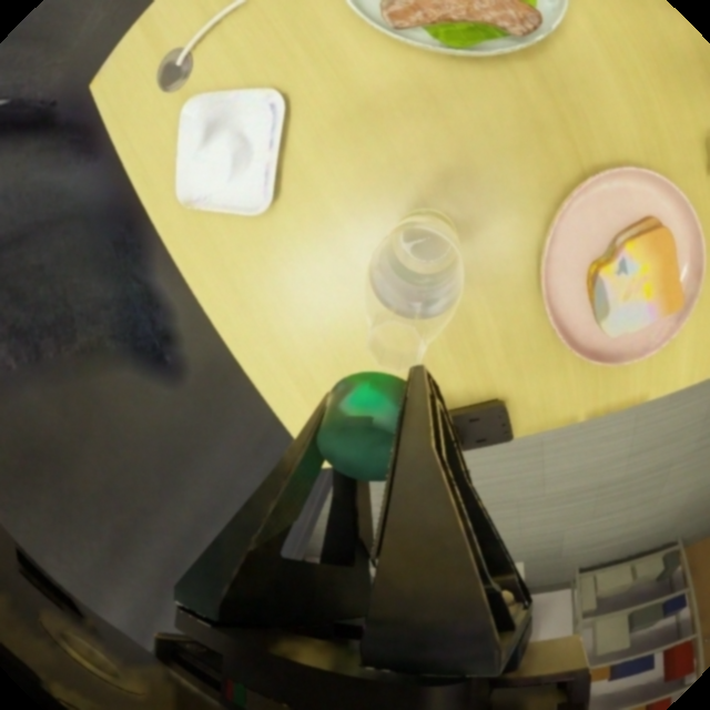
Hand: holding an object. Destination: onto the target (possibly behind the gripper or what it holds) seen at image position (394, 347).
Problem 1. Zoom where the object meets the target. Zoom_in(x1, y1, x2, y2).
zoom_in(240, 260, 480, 500)
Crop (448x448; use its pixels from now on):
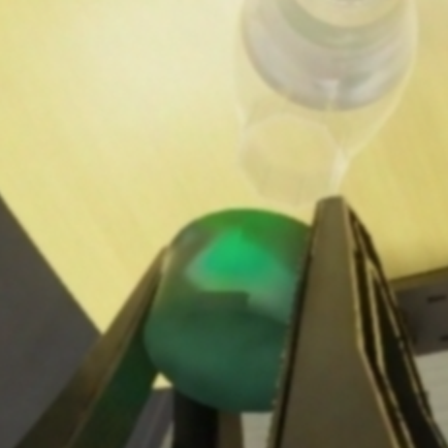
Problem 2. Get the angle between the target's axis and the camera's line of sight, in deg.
32 degrees
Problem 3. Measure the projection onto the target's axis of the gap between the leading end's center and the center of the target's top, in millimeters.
34.6 mm
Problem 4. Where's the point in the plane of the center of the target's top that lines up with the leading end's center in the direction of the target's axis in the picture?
(287,173)
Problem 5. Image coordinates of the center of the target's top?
(288,164)
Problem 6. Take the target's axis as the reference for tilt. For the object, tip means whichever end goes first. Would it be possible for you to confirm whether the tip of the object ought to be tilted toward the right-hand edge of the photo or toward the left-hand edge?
It ought to be tilted toward the right-hand edge.
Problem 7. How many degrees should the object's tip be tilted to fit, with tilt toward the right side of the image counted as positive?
5°
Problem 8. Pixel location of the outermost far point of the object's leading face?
(237,333)
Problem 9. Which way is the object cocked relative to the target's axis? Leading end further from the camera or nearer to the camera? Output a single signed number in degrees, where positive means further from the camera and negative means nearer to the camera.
-3
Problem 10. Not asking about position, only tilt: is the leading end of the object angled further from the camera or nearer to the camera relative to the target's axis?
Nearer
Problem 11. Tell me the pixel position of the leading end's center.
(255,279)
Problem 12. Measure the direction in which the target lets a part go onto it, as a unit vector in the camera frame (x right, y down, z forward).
[0.26, -0.53, 0.81]
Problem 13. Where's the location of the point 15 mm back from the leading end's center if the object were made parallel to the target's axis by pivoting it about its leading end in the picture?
(234,343)
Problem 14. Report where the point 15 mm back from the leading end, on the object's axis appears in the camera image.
(241,348)
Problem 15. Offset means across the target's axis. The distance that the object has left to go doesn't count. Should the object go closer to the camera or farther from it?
Closer
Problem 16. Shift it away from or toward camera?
Toward
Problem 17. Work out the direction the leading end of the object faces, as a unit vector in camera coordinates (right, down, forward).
[0.18, -0.60, 0.78]
